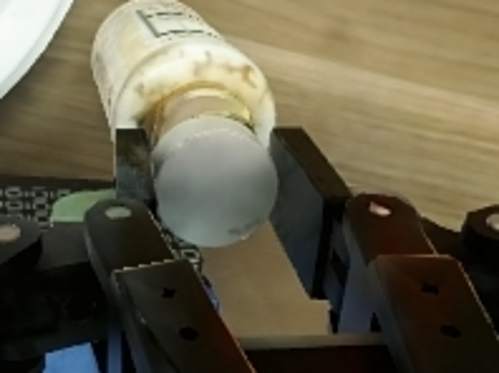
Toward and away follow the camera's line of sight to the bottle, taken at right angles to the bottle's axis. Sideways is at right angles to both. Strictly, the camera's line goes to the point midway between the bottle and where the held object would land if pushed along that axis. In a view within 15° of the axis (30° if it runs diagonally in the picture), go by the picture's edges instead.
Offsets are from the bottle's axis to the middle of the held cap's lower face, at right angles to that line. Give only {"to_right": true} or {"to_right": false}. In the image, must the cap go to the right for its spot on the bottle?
{"to_right": true}
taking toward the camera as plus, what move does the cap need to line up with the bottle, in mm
+1 mm
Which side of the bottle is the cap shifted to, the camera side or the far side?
The far side, 1 mm.
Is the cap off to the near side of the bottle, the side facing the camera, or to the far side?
far
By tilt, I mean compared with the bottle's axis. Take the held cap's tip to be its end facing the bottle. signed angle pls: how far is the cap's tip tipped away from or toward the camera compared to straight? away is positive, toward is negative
+5.1°
